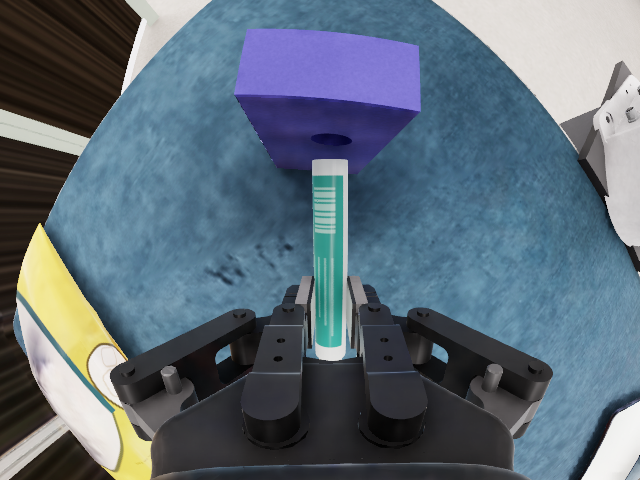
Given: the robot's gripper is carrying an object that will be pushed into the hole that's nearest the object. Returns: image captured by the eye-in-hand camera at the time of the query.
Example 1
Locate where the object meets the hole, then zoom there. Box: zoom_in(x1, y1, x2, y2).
zoom_in(200, 80, 430, 310)
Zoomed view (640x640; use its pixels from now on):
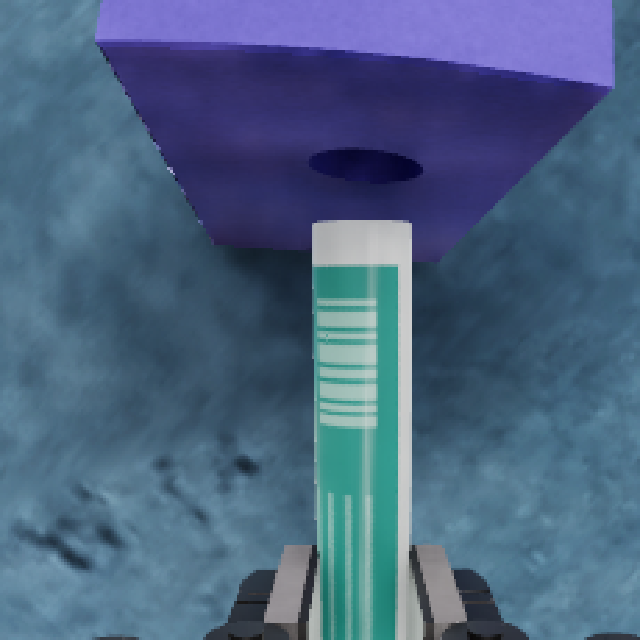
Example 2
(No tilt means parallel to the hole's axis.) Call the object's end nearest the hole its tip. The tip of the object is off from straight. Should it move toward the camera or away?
away
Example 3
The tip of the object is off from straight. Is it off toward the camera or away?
toward
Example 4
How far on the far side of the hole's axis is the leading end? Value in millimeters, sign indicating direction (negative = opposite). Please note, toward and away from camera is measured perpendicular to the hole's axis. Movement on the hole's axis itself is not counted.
11.5
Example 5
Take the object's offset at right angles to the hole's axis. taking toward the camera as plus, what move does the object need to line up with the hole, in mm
+11.5 mm
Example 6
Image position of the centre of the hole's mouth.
(365, 166)
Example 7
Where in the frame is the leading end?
(361, 222)
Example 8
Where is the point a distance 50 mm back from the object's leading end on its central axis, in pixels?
(363, 505)
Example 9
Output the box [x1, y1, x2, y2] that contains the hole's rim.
[307, 148, 423, 182]
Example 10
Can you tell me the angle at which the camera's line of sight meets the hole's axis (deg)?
74°
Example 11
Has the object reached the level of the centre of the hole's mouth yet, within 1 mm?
No
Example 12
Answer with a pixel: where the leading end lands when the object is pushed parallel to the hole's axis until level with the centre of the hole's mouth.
(364, 185)
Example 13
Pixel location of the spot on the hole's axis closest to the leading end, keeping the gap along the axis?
(362, 206)
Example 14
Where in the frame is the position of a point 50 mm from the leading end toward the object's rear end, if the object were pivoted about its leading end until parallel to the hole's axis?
(338, 513)
